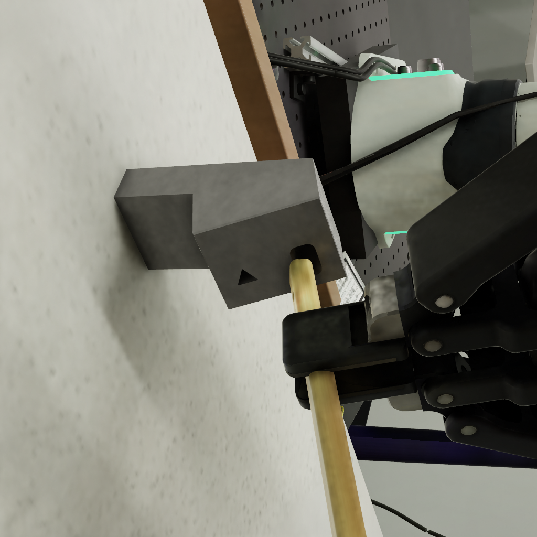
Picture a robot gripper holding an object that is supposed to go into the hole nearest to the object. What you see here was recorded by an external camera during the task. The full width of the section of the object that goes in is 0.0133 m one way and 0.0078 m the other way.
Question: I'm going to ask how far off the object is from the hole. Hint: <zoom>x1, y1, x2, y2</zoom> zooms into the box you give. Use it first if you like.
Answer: <zoom>250, 210, 350, 310</zoom>
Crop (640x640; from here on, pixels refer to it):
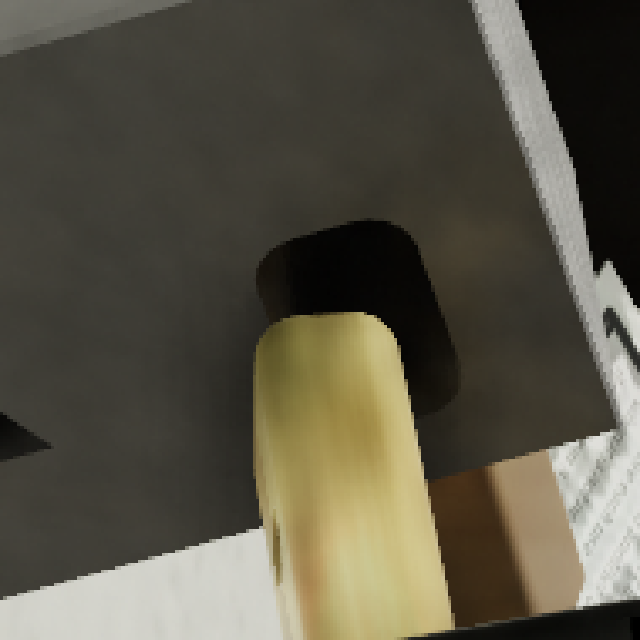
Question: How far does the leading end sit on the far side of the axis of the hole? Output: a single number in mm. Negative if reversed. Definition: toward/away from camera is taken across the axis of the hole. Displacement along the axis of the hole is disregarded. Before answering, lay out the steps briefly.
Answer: Leading end at (320, 380), hole at (360, 328)
Gap along the axis ≈ 1.9 mm
Pushed straight in, it lands at (317, 358)
Its miss has a component of 24.0 px away from the camera
Scale that way ≈ 14.08 px/mm
Offset = 24.0 / 14.08 = 1.7 mm
Answer: 1.7
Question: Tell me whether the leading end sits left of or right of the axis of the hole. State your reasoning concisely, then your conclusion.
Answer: Leading end at (320, 380), hole at (360, 328)
Gap along the axis ≈ 1.9 mm
Pushed straight in, it lands at (317, 358)
Its miss has a component of 46.5 px left
Scale that way ≈ 18.38 px/mm
Offset = 46.5 / 18.38 = 2.5 mm
Answer: left
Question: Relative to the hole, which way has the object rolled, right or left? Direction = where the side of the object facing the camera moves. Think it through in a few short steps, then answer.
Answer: Across its leading end, its midline runs from (253, 385) to (387, 375)
Matched to the hole, that would run from (256, 399) to (384, 361)
So it's rolled about 17° right
Answer: right
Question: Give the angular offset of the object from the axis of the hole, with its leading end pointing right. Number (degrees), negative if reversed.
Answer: -2
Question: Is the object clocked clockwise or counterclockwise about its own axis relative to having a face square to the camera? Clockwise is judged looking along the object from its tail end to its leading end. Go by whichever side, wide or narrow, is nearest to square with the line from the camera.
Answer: clockwise
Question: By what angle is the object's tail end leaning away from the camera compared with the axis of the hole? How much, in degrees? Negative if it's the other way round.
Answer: 3
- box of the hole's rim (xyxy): [257, 219, 461, 434]
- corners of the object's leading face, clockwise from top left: (253, 302), (388, 291), (385, 456), (253, 467)
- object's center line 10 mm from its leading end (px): (343, 506)
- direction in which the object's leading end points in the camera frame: [-0.10, -0.67, 0.74]
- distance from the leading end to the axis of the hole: 3.1 mm
